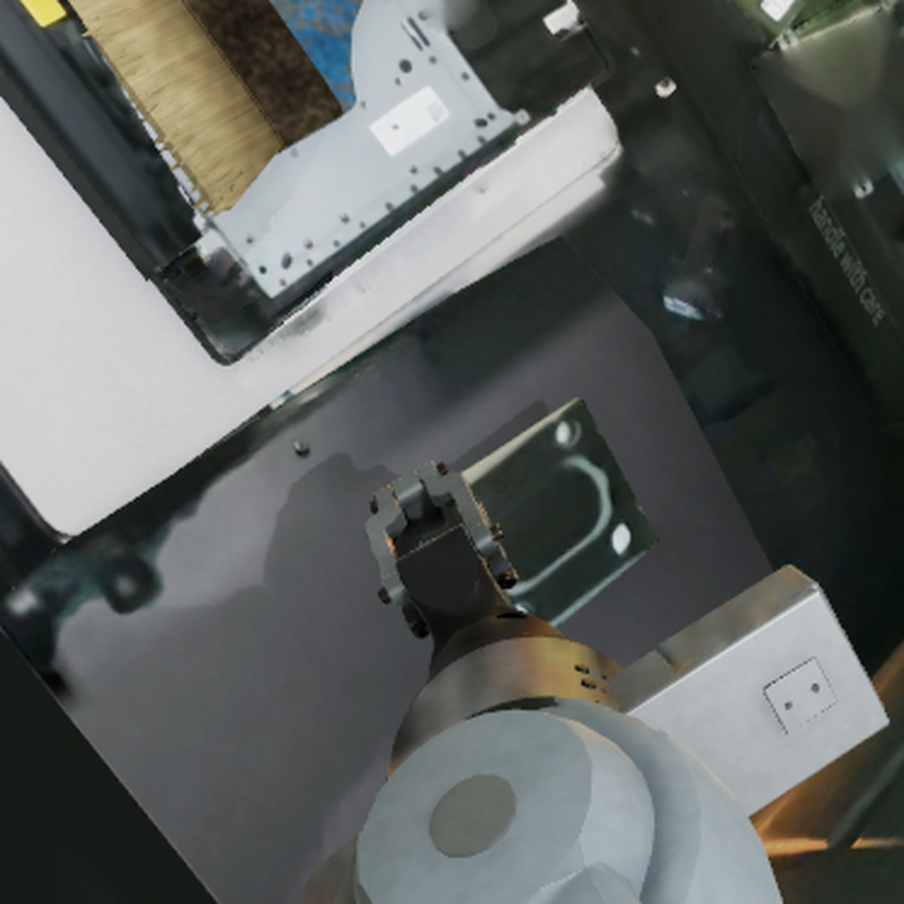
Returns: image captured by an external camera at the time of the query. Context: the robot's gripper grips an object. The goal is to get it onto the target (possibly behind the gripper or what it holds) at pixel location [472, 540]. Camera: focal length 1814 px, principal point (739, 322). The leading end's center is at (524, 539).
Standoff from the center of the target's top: 17 mm
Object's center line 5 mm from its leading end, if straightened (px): (530, 537)
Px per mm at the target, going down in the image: 2.6

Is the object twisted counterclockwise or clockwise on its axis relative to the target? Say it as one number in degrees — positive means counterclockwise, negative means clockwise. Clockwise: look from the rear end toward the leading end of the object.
4

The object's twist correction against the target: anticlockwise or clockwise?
The twist correction is clockwise.
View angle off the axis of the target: 28 degrees

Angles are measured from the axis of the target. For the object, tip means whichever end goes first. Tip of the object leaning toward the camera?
No

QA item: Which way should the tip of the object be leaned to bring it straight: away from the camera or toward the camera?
The tip should be leaned 8° toward the camera.

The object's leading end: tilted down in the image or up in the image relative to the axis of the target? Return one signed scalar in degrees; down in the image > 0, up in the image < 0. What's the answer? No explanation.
-11

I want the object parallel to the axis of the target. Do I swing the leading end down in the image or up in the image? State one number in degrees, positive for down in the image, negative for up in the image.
11
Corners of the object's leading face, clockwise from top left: (379, 527), (573, 397), (657, 548), (473, 685)

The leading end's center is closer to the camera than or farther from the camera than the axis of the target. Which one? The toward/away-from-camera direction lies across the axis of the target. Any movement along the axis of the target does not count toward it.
Farther

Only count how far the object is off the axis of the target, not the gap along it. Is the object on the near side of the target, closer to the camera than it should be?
No
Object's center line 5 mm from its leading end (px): (529, 540)
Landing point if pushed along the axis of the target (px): (504, 546)
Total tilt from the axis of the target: 14 degrees
